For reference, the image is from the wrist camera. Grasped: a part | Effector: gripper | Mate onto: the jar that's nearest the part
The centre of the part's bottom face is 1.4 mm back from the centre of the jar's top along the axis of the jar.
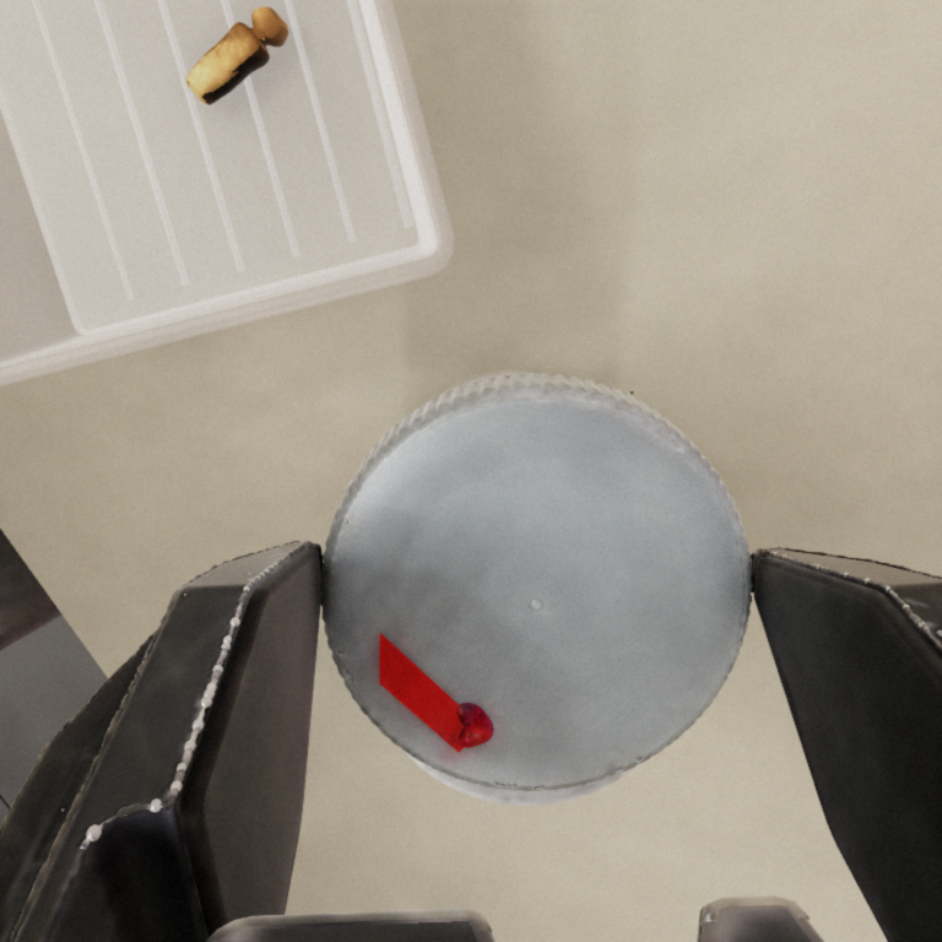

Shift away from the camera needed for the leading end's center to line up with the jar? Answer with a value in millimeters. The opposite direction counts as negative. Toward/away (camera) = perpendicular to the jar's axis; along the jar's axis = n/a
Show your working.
Leading end at (532, 576), jar at (532, 656)
Gap along the axis ≈ 1.4 mm
Pushed straight on, it lands at (531, 572)
Its miss has a component of 83.5 px nearer to the camera
Scale that way ≈ 7.42 px/mm
Offset = 83.5 / 7.42 = 11.3 mm
Answer: 11.3
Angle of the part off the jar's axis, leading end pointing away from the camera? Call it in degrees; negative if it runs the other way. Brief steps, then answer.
If it were straight, the part would be seen about 19° from end-on
It's seen about 20° from end-on
Its back end leans 20 - 19 = 1° further from the camera, so its leading end points nearer to the camera
Answer: -1
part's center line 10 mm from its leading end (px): (537, 605)
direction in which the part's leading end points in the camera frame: [0.01, -0.22, 0.97]
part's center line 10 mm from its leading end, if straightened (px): (537, 604)
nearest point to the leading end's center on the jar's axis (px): (533, 661)
